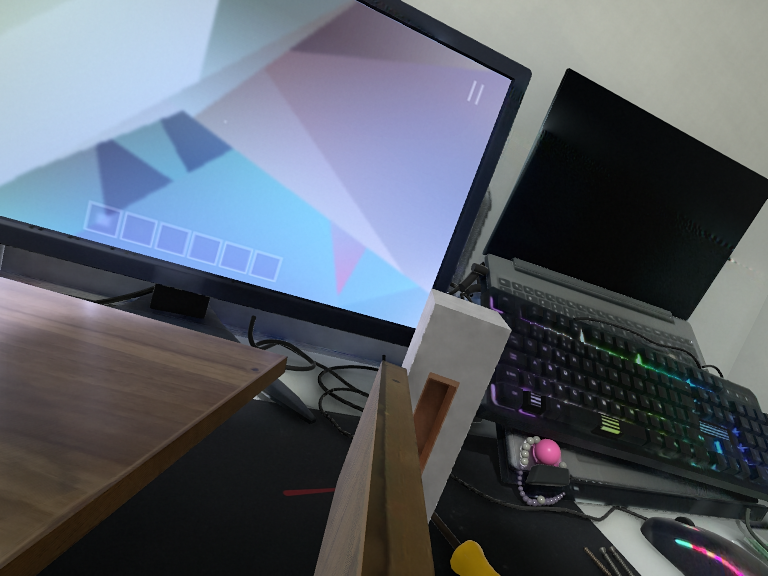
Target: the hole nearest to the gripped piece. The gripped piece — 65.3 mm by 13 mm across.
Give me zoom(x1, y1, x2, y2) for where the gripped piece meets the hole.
zoom(120, 146, 550, 576)
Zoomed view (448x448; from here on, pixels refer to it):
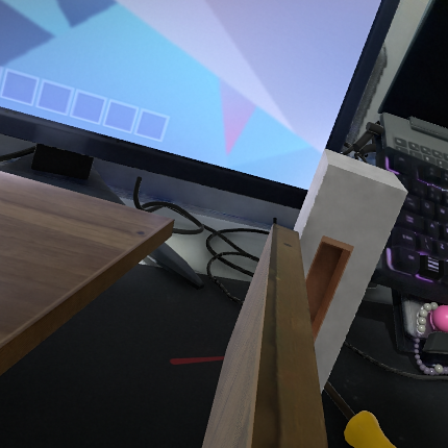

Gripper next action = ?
Tilt the gripped piece's rear end 8° further from the camera, pivoting on its leading end. Move the gripped piece 25 mm to the right and 13 mm further from the camera. Then push it straight in.

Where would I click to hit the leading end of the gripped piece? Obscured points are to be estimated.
(262, 291)

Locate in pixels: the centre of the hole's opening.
(312, 305)

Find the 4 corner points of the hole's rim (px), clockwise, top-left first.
(321, 241), (350, 251), (303, 365), (276, 356)

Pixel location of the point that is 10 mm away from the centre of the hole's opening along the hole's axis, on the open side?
(313, 315)

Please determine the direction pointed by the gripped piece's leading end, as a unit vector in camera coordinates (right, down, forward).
[0.02, -0.06, 1.00]

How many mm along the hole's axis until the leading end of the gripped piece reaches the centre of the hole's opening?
13 mm

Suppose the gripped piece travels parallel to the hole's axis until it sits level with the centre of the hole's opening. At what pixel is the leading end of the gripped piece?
(264, 278)

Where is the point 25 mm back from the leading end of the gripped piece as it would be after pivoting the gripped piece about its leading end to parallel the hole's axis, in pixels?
(257, 320)
